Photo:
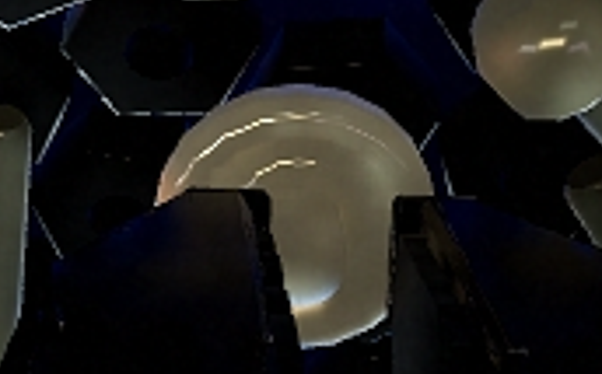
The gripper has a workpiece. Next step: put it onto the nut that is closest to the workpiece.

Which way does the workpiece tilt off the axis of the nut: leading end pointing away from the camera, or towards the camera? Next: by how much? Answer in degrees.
14° away
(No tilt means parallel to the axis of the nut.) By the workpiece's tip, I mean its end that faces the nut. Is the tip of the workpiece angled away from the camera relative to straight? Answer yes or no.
yes
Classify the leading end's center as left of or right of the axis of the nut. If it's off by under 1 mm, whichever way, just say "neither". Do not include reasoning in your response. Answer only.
left
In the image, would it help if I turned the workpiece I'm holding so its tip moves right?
Yes
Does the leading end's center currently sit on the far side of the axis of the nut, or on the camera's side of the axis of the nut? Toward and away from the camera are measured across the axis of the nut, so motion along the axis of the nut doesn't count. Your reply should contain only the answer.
far side
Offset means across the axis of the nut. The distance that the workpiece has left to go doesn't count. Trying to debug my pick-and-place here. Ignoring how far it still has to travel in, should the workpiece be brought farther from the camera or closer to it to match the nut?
Closer
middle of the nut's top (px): (340, 131)
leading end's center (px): (293, 210)
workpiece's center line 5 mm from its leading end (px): (300, 264)
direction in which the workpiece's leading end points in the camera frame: [0.06, -0.46, 0.89]
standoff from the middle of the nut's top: 0.45 cm
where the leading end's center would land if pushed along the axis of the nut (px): (297, 143)
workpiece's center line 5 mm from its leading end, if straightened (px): (288, 289)
